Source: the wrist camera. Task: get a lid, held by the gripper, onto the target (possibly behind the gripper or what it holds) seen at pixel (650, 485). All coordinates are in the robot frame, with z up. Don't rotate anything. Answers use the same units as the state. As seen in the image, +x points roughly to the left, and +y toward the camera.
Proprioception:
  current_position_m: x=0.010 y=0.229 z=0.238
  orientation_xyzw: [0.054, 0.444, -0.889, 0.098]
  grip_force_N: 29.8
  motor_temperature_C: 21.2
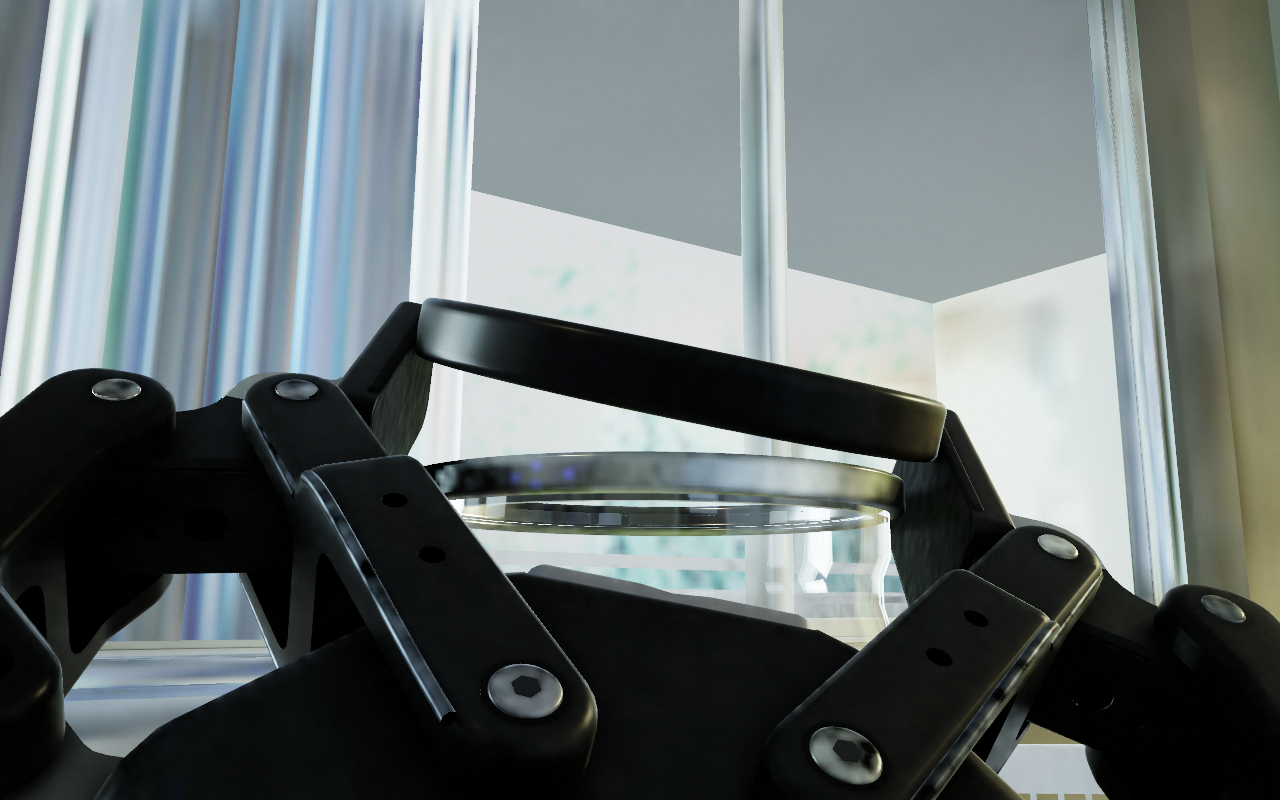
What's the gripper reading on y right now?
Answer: 0.229 m
